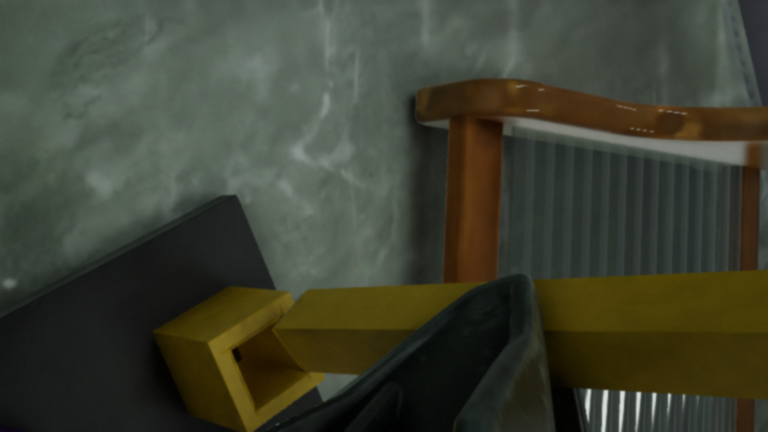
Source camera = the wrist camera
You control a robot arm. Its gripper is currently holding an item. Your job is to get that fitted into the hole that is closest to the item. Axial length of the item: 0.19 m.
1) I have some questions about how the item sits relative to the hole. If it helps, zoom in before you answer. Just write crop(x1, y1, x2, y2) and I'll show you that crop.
crop(220, 172, 480, 432)
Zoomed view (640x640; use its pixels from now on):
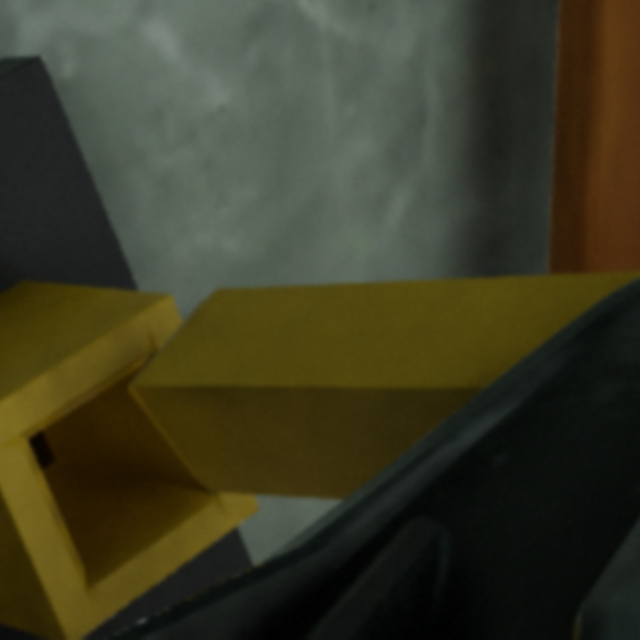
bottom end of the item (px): (196, 389)
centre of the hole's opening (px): (122, 467)
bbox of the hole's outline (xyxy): [23, 352, 214, 584]
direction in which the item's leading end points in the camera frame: [-0.69, 0.08, 0.72]
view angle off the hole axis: 33°
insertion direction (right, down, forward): [-0.63, 0.01, 0.77]
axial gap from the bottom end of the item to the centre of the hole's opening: 12 mm
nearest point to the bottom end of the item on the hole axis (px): (189, 481)
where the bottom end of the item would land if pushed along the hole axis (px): (128, 379)
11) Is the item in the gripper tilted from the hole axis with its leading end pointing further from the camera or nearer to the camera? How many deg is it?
nearer, 3°
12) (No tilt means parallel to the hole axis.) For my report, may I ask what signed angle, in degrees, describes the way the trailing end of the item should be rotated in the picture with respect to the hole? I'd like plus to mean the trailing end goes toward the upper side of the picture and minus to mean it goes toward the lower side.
-5°
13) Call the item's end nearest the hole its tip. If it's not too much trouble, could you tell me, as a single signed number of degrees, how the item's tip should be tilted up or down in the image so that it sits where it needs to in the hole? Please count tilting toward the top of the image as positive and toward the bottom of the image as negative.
+5°
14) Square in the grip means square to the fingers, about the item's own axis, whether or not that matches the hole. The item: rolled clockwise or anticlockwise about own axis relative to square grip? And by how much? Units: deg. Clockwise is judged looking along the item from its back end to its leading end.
anticlockwise, 5°
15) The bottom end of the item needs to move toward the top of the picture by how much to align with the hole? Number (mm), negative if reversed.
-9
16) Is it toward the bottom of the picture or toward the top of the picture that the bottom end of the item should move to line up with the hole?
down
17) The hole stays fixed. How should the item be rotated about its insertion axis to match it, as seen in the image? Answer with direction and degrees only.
clockwise 14 degrees
